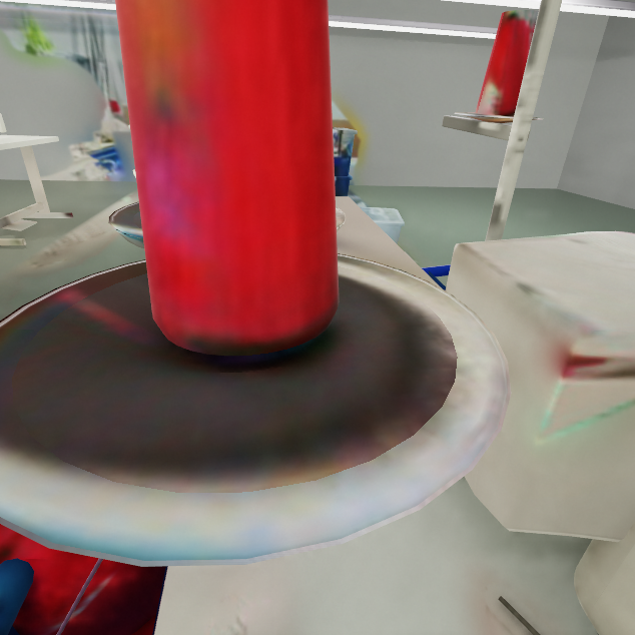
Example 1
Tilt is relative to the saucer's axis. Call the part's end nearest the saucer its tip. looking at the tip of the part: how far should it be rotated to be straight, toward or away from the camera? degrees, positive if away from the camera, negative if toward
+4°

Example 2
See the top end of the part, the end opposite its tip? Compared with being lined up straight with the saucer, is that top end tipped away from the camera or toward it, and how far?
Away from the camera, 4 degrees.

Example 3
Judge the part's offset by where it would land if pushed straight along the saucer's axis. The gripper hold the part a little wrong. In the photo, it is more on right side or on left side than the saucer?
Left side

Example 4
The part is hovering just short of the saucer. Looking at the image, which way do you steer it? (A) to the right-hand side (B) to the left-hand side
A

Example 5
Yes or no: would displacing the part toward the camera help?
No

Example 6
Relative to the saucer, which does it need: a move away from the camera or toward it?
away
